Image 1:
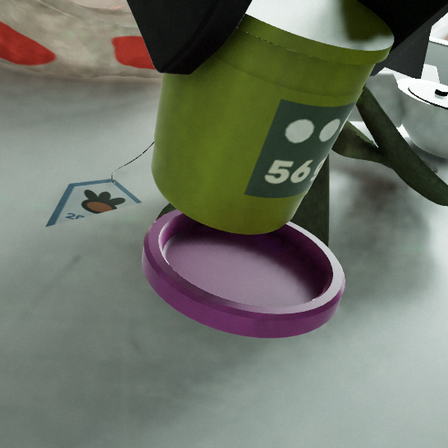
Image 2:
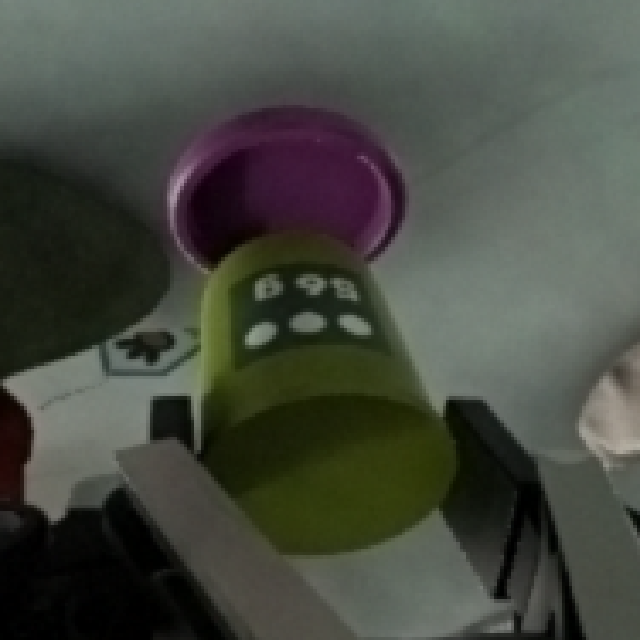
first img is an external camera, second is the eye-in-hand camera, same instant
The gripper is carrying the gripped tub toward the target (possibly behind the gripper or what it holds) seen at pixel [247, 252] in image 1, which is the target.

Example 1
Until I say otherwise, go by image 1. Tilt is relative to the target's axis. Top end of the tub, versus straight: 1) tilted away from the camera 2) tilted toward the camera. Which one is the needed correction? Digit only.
1
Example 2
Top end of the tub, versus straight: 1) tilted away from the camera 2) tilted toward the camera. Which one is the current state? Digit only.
2
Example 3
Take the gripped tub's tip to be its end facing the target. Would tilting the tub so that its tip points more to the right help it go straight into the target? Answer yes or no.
yes
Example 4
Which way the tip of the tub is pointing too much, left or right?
It points too much to the left.
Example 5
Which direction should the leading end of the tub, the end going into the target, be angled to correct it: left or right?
right
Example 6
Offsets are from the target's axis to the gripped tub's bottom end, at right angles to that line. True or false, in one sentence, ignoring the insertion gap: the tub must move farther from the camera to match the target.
False, it must not move farther from the camera.
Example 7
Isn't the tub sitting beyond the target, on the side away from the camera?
Yes
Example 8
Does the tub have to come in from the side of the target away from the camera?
Yes
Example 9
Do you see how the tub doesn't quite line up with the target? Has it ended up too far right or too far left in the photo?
It's ended up too far left.
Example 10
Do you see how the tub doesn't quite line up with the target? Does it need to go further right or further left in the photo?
It needs to go further right.
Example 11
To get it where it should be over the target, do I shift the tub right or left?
right
